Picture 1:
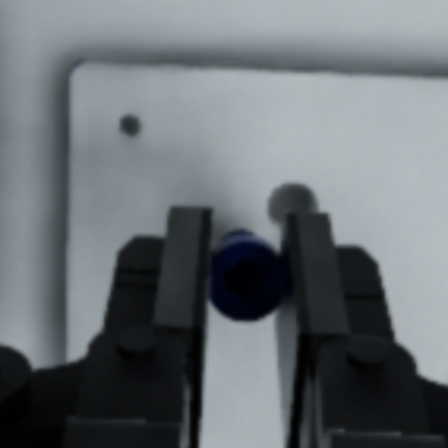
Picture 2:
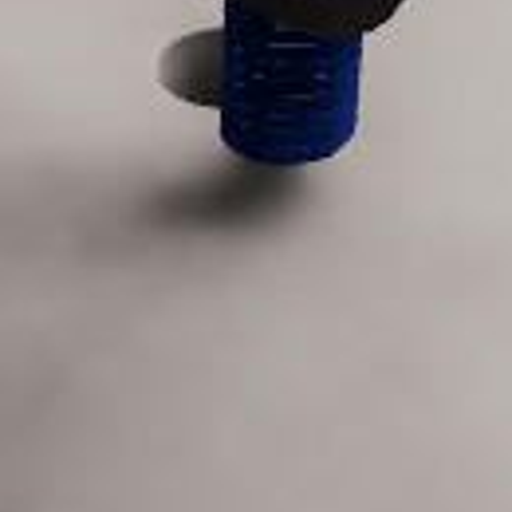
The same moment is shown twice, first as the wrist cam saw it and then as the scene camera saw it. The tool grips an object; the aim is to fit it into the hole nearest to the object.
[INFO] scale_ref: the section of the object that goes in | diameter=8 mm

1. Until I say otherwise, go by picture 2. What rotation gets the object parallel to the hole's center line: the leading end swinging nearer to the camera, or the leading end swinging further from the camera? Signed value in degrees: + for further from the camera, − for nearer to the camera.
0
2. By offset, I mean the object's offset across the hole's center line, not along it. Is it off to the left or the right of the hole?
right
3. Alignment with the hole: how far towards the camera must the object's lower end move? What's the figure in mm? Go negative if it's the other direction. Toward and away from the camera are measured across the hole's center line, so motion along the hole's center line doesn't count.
-11.0
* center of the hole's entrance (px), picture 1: (292, 208)
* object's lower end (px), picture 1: (240, 252)
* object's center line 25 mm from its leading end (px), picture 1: (245, 278)
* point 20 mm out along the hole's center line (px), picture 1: (302, 226)
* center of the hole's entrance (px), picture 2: (228, 66)
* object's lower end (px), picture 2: (288, 130)
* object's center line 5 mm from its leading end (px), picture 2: (292, 66)
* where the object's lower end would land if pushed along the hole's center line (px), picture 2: (285, 171)
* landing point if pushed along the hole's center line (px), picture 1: (239, 249)
